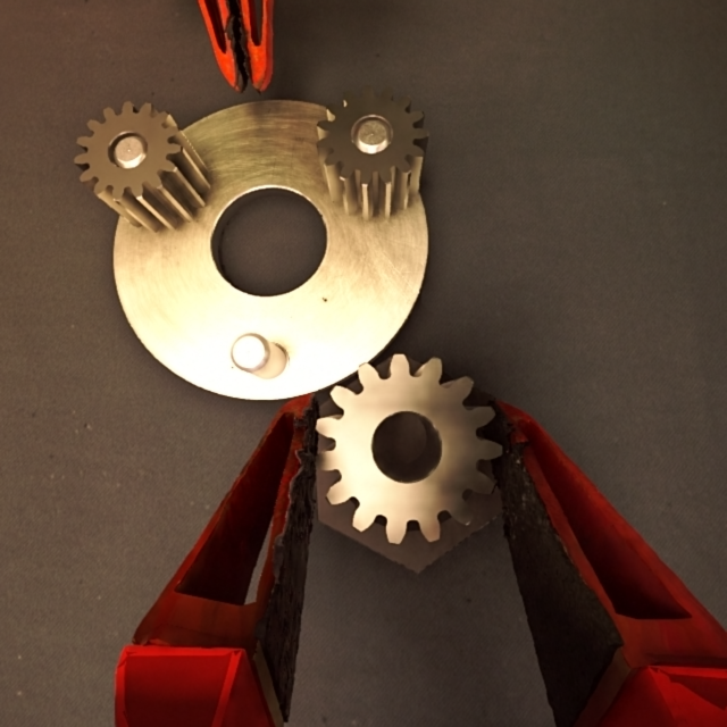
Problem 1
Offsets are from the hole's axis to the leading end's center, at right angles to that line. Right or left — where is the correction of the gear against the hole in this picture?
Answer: Right
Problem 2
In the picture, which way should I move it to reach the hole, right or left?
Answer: right
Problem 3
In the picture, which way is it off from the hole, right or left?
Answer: left
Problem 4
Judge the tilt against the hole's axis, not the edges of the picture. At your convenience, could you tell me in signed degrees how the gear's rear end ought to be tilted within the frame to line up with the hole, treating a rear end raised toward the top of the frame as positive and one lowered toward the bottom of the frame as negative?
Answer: +3°
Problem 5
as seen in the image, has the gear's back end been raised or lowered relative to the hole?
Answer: it's been lowered.
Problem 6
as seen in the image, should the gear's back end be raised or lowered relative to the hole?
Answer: it should be raised.
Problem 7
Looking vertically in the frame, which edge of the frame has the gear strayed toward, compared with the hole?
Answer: The top edge
